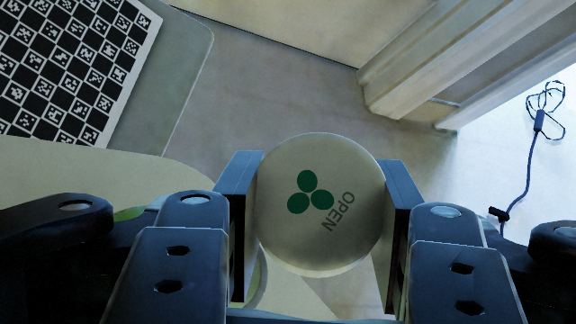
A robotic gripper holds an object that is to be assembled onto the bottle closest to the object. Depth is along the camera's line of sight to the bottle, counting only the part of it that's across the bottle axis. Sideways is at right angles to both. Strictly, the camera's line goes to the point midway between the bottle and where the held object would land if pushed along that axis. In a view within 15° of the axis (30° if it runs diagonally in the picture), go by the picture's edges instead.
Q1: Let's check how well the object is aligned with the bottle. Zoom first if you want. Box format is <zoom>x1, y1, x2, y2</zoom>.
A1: <zoom>120, 14, 430, 324</zoom>
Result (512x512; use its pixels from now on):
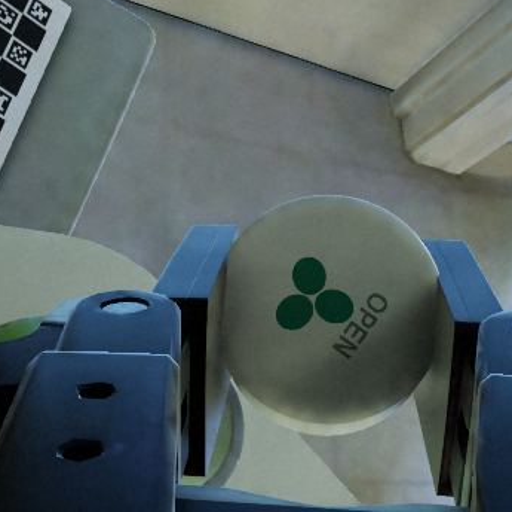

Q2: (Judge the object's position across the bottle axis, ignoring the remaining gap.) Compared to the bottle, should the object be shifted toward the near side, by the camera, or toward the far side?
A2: Toward the near side, 20.7 mm.

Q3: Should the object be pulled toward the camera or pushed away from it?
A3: pulled

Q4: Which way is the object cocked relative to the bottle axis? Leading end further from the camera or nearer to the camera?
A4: further

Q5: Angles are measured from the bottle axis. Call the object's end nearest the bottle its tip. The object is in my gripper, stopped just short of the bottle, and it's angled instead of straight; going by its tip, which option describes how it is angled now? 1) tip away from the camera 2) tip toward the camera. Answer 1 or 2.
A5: 1
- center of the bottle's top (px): (168, 421)
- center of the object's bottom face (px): (325, 329)
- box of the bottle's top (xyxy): [84, 338, 245, 510]
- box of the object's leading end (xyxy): [221, 229, 430, 436]
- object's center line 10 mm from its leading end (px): (327, 315)
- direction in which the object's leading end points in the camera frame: [0.03, 0.28, 0.96]
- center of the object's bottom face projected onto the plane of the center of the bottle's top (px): (273, 359)
